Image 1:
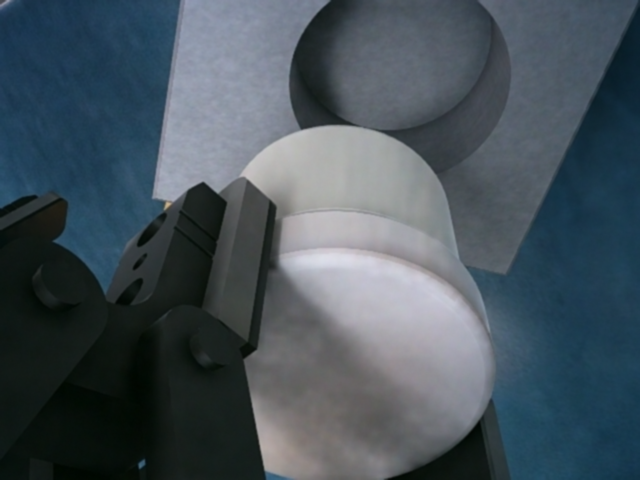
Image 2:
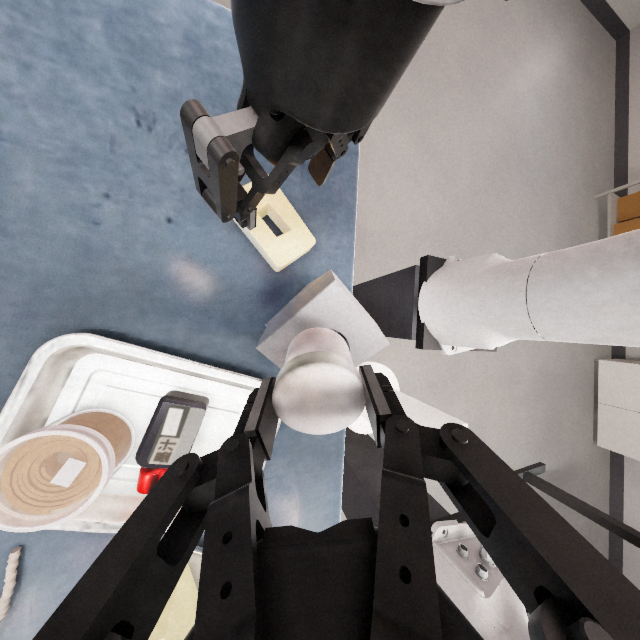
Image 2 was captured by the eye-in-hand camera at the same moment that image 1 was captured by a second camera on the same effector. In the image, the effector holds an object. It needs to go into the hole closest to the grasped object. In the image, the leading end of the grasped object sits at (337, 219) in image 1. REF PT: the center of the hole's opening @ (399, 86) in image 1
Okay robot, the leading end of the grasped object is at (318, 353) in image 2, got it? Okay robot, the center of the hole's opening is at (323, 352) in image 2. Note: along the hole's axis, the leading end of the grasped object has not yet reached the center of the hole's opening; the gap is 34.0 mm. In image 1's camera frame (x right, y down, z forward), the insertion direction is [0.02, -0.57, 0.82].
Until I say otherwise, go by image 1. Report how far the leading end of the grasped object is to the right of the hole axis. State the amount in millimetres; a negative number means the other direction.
-15.8
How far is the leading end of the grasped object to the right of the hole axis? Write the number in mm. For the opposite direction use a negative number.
-15.8
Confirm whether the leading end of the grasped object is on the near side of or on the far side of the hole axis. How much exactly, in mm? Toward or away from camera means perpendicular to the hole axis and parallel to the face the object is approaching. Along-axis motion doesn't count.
far side, 14.7 mm
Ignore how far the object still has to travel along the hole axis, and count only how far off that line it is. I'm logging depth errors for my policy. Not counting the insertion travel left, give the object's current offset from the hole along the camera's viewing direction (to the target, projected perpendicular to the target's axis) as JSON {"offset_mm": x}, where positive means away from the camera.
{"offset_mm": 14.7}
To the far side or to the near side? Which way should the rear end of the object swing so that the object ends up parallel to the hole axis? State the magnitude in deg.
0 degrees
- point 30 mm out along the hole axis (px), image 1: (407, 145)
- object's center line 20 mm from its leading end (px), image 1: (336, 275)
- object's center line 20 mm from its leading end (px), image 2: (318, 369)
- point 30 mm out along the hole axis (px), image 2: (324, 371)
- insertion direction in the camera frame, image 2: [-0.01, -0.41, 0.91]
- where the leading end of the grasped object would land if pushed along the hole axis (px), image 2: (318, 333)
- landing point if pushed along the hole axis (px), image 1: (338, 145)
